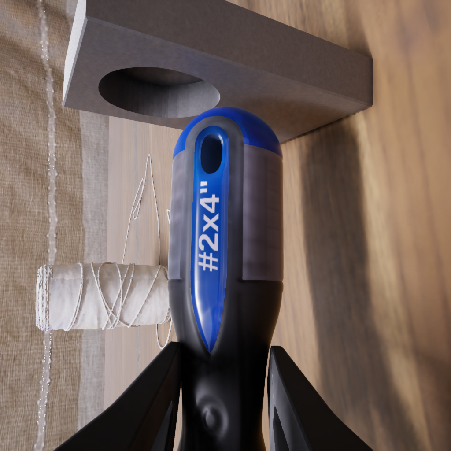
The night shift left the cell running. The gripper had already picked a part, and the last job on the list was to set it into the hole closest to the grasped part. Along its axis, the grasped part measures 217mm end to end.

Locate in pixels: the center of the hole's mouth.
(160, 96)
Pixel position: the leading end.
(228, 114)
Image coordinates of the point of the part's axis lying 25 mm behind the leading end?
(226, 190)
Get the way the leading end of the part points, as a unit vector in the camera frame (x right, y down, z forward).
[0.02, -0.98, 0.17]
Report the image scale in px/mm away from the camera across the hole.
1.3
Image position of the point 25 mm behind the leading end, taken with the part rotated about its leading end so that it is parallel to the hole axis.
(225, 192)
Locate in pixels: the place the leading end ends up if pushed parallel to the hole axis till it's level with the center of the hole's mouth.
(228, 97)
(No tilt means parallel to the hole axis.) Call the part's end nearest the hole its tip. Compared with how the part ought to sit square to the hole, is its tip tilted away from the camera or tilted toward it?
Away from the camera
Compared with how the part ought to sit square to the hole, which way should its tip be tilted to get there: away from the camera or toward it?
Toward it
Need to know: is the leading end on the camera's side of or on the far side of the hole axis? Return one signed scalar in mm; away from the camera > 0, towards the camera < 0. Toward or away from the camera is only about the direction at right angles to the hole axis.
-3
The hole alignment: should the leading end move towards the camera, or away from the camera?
away
